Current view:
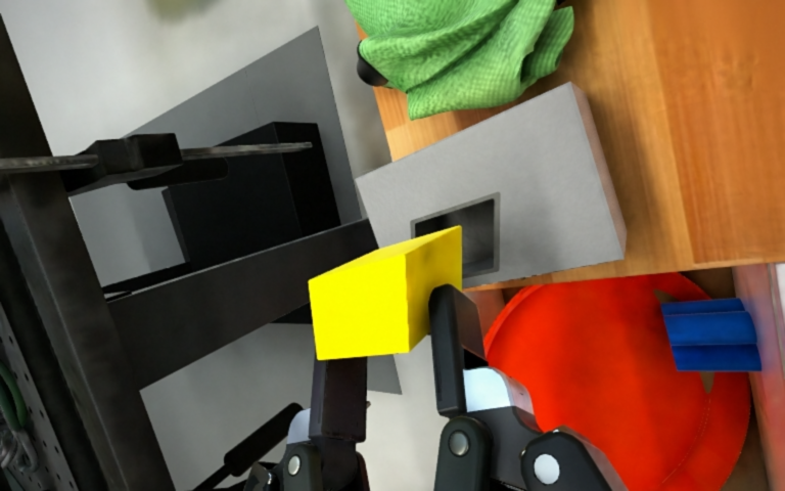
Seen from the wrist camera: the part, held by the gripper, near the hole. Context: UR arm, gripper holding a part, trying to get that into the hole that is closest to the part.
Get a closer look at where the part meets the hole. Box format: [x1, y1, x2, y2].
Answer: [320, 130, 520, 330]
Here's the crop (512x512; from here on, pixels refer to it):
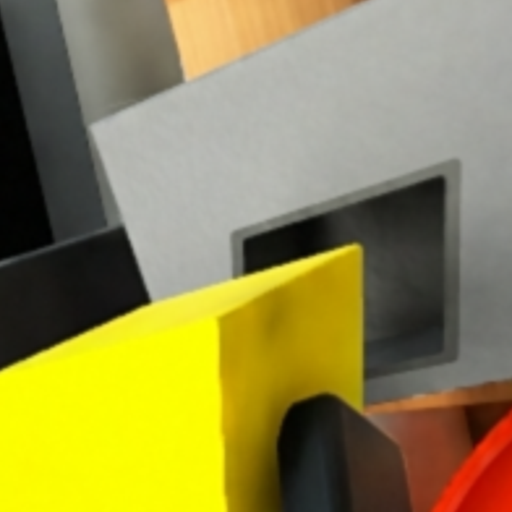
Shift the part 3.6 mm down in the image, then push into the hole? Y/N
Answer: No. That move goes the wrong way. Move the part 3.6 mm up in the image. Then guide it straight in.
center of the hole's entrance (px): (338, 293)
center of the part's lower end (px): (250, 367)
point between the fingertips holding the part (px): (187, 466)
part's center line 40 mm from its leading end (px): (92, 470)
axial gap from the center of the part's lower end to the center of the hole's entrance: 32.8 mm
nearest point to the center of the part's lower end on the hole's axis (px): (253, 346)
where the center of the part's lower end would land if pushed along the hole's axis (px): (335, 312)
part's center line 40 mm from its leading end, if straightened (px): (92, 470)
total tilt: 0 degrees
